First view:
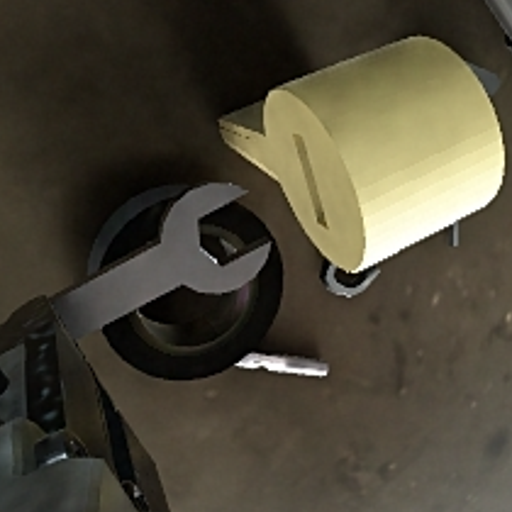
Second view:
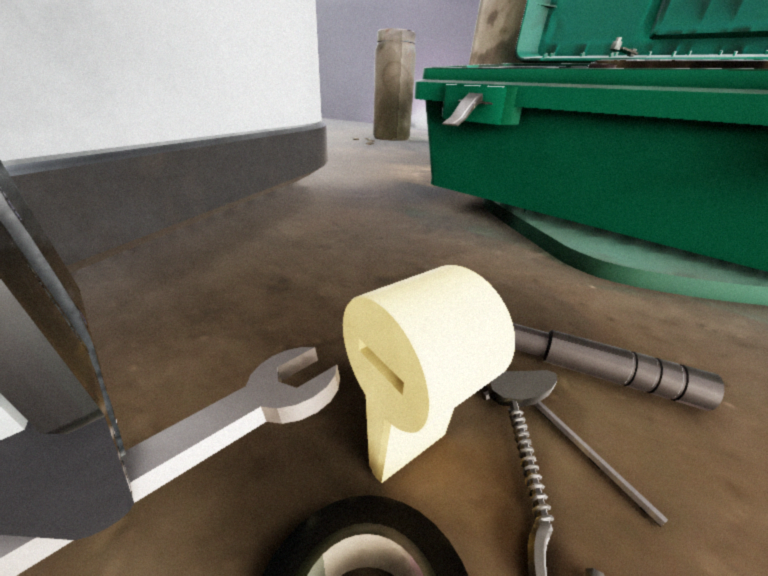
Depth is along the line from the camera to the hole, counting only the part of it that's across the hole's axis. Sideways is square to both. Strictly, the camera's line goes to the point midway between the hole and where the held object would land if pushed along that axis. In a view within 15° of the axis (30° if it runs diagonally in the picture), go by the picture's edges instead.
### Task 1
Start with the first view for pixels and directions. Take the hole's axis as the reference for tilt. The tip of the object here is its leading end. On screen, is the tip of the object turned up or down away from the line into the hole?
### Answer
up
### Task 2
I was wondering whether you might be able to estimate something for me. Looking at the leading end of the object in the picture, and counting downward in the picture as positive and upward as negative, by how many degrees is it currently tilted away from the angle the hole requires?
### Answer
-3.3°
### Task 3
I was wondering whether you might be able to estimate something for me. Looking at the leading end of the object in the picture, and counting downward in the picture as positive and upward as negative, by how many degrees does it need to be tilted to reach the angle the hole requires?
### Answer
+3.3°
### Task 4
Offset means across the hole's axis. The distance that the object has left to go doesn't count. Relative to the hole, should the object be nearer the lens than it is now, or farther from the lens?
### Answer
Farther
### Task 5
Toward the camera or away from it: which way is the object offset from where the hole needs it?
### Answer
Toward
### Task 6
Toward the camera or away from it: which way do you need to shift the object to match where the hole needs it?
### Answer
Away
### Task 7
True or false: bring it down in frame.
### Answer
False
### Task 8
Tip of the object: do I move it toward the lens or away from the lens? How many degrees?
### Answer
Away from the lens, 4.2°
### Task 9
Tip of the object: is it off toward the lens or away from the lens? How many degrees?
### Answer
Toward the lens, 4.2°
